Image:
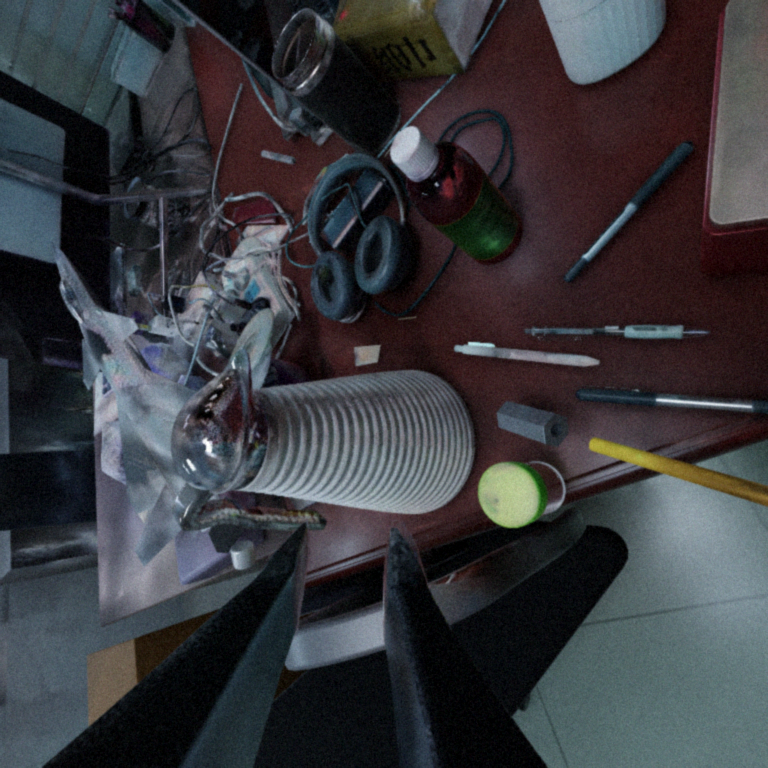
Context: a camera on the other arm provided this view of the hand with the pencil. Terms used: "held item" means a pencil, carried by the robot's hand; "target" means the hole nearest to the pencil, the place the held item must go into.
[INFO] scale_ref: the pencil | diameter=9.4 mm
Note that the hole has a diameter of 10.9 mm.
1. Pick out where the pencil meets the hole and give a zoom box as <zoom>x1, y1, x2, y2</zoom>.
<zoom>540, 350, 680, 490</zoom>
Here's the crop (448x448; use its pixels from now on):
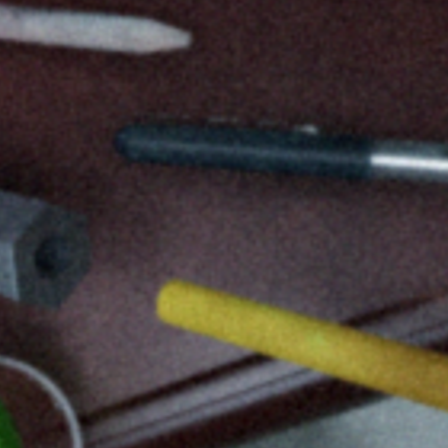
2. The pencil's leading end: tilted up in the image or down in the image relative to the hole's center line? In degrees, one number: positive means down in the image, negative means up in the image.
+0.5
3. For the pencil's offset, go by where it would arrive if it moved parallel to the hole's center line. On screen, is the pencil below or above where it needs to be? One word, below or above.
below
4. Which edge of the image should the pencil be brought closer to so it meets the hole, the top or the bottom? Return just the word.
top
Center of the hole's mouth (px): (52, 256)
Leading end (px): (172, 301)
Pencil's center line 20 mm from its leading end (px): (265, 328)
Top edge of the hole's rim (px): (59, 234)
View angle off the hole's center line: 49.0°
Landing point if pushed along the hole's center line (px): (50, 263)
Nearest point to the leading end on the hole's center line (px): (174, 294)
